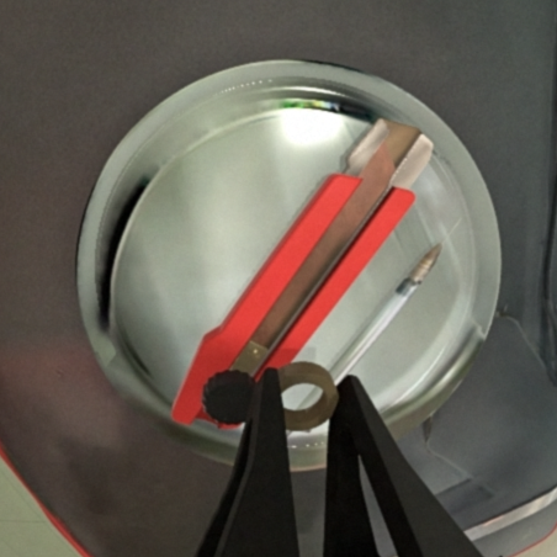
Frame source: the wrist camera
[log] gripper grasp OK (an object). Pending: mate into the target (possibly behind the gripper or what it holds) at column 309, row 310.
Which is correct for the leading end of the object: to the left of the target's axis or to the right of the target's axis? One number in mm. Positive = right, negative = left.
-12.7
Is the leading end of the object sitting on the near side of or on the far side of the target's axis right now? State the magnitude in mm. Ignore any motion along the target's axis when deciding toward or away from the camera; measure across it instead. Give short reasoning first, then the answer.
Leading end at (298, 390), target at (309, 310)
Gap along the axis ≈ 12.0 mm
Pushed straight in, it lands at (292, 370)
Its miss has a component of 50.4 px to the far side
Scale that way ≈ 2.46 px/mm
Offset = 50.4 / 2.46 = 20.5 mm
Final answer: Far side, 20.5 mm
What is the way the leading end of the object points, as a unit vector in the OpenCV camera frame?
[-0.18, -0.38, 0.91]
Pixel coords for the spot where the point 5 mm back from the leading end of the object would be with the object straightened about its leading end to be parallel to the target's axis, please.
(301, 400)
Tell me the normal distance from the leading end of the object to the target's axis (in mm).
24.1 mm
